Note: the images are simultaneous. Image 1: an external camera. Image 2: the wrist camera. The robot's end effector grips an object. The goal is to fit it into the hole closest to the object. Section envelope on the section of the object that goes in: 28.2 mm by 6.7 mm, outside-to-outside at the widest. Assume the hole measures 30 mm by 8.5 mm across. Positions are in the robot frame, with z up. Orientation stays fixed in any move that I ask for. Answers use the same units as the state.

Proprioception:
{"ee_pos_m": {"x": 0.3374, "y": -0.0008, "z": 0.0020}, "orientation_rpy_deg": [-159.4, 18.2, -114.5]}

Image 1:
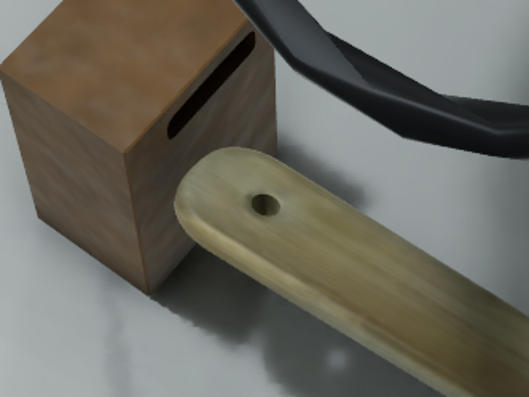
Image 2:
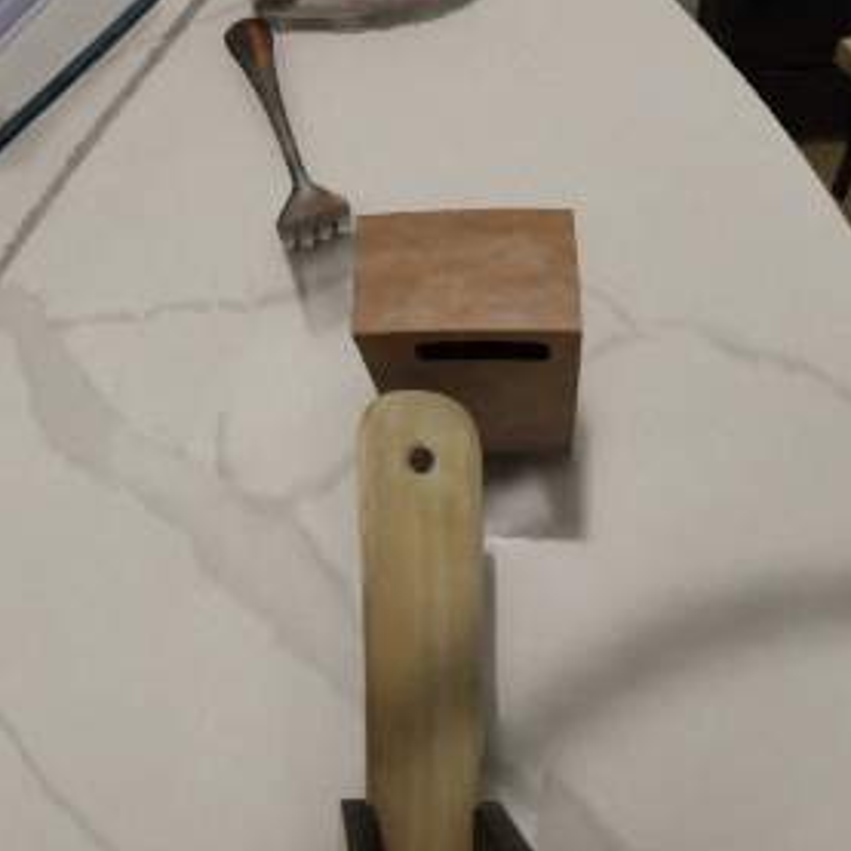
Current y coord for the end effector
-0.0008 m
